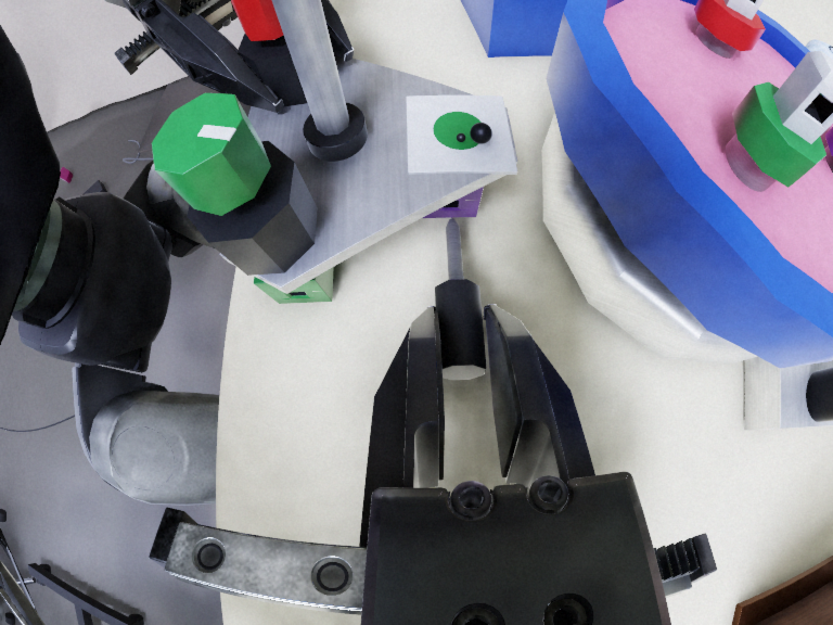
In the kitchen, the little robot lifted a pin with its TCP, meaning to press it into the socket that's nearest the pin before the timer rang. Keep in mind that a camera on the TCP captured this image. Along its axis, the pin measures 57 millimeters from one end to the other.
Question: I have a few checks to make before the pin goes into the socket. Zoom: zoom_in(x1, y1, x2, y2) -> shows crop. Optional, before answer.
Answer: zoom_in(370, 170, 520, 320)
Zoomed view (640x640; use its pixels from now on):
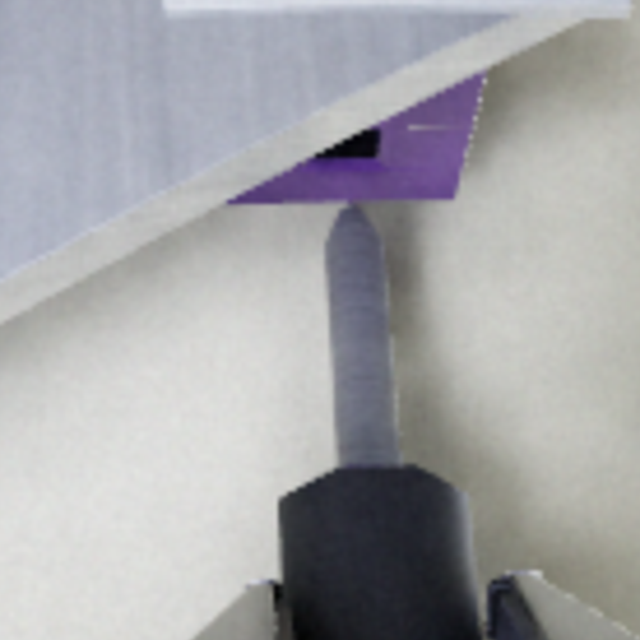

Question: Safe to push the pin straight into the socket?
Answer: Not yet. Swing the pin's tail end 12° farther from the camera, pivoting on its leading end. Move the pin 4.0 mm farther from the camera. Then slide it straight in.

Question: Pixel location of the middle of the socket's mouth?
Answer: (345, 148)

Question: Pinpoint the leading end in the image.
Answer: (351, 210)

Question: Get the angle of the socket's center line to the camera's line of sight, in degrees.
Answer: 60

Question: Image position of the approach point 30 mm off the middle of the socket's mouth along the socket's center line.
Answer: (365, 467)

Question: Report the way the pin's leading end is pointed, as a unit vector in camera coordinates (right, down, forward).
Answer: [-0.01, -0.89, 0.45]

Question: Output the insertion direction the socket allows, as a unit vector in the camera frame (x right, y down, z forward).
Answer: [-0.02, -0.97, 0.25]

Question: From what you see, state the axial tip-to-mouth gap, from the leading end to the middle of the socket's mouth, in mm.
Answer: 8.4

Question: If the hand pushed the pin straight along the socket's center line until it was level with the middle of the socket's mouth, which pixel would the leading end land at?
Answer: (345, 125)

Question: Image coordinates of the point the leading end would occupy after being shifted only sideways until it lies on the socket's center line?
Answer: (351, 231)
